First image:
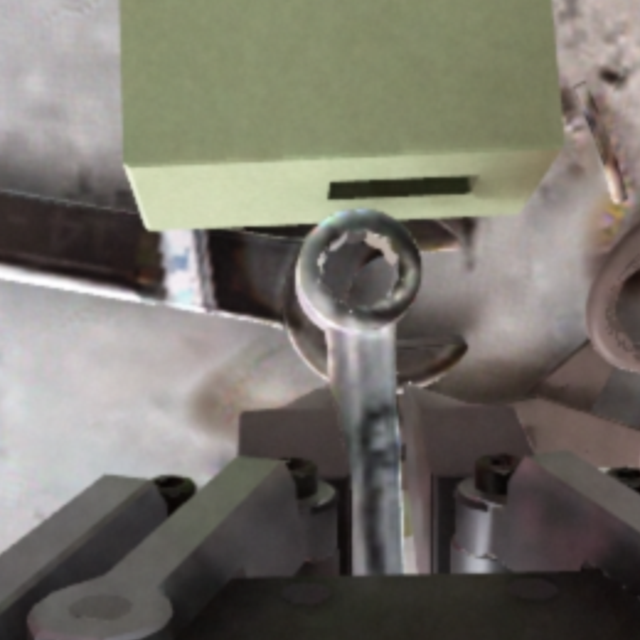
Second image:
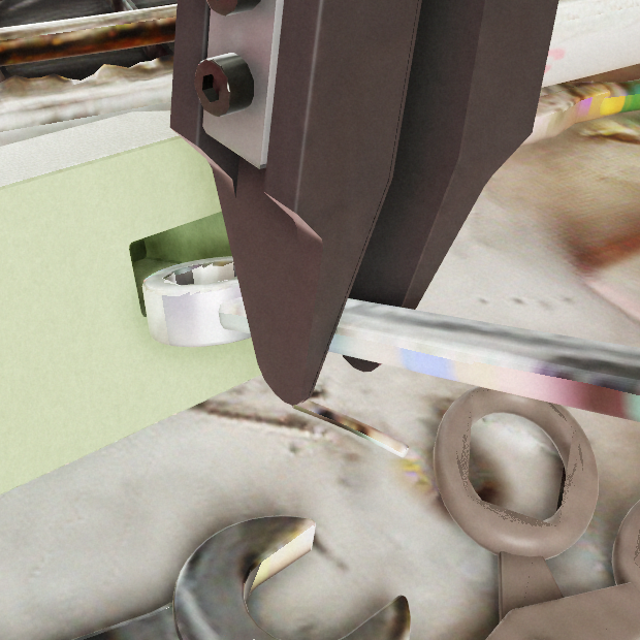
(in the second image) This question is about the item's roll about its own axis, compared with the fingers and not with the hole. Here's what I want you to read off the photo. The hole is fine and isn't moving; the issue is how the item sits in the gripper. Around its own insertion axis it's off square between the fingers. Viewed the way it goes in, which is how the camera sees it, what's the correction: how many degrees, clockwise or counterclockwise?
3 degrees counterclockwise

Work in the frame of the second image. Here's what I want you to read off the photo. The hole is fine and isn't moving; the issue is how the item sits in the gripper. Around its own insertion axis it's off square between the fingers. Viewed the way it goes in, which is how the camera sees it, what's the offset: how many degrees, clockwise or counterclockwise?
3 degrees clockwise

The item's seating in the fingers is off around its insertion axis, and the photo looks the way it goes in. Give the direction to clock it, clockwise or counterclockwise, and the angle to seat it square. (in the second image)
counterclockwise, 3°

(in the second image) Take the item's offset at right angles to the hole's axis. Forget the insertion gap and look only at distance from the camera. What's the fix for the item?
Move it away from the camera.

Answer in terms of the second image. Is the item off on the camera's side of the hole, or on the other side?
the camera's side

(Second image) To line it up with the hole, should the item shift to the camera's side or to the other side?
the other side

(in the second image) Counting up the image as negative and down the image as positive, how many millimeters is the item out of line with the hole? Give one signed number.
+5.1 mm

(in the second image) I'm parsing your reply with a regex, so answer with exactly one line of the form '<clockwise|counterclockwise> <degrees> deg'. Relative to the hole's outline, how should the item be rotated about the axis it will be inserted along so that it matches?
counterclockwise 3 deg
